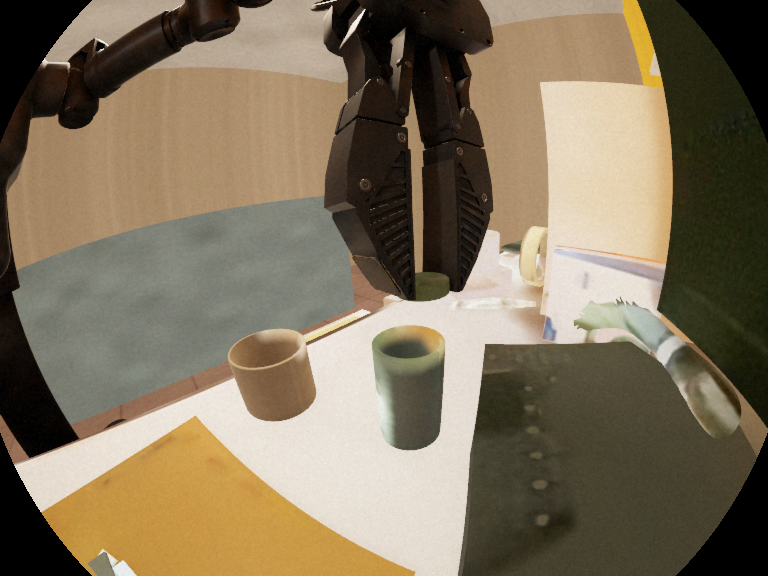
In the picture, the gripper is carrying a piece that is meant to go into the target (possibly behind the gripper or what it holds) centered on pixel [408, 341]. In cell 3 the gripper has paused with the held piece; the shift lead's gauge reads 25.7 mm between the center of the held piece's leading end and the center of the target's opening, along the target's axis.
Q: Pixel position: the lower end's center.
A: (422, 292)
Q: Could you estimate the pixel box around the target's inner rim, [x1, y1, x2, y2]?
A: [376, 326, 440, 358]
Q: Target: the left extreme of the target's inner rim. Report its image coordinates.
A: (376, 341)
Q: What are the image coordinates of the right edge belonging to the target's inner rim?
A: (440, 340)
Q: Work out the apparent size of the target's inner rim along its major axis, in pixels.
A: 64
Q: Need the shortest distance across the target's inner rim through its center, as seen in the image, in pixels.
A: 31
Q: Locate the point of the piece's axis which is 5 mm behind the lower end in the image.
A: (422, 282)
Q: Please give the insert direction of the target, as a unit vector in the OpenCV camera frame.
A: [0.06, 0.95, 0.32]
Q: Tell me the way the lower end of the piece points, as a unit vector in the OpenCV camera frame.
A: [0.10, 0.95, 0.29]
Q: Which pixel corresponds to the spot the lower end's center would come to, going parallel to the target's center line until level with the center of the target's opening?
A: (423, 339)
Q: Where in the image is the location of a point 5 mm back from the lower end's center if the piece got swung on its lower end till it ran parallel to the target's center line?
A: (422, 282)
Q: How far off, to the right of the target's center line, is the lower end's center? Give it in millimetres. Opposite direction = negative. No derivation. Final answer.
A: 7.8
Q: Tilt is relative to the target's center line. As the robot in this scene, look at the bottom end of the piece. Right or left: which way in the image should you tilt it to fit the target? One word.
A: left
